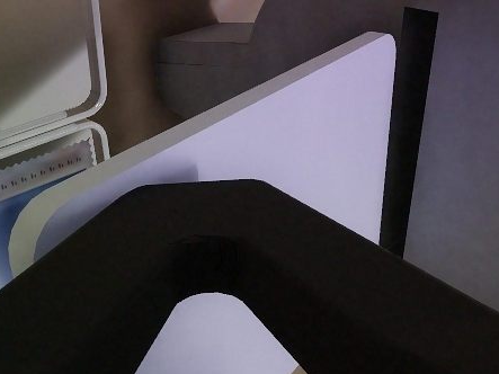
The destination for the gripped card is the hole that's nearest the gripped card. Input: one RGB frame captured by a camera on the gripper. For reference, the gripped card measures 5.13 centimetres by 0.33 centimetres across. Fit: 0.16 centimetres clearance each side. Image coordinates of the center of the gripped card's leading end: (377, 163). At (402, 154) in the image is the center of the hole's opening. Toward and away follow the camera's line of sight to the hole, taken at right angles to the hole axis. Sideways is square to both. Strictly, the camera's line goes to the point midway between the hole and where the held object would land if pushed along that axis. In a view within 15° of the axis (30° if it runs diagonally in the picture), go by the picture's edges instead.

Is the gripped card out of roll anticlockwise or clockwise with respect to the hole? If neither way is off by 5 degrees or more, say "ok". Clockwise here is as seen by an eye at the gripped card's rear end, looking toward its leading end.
ok
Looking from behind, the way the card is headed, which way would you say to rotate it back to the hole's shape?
Clockwise.
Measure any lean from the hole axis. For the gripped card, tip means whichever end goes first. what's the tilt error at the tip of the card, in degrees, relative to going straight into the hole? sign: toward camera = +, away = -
-4.8°
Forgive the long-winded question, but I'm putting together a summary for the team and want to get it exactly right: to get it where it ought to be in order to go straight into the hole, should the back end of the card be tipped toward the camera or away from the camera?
Away
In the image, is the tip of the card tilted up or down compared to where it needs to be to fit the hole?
up
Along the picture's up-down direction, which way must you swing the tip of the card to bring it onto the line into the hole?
Downward
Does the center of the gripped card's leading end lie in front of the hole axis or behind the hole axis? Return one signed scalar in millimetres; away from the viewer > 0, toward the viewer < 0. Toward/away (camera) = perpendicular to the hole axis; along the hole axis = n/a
+2.1
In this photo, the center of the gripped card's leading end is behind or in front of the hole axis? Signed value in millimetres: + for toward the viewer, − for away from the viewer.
-2.1
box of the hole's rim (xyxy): [374, 6, 438, 274]
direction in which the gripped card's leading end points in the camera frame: [0.55, -0.43, 0.72]
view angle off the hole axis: 35.9 degrees
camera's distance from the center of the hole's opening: 12.4 cm
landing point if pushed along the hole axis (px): (391, 154)
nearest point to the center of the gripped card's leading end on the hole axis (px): (388, 163)
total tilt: 6.6 degrees
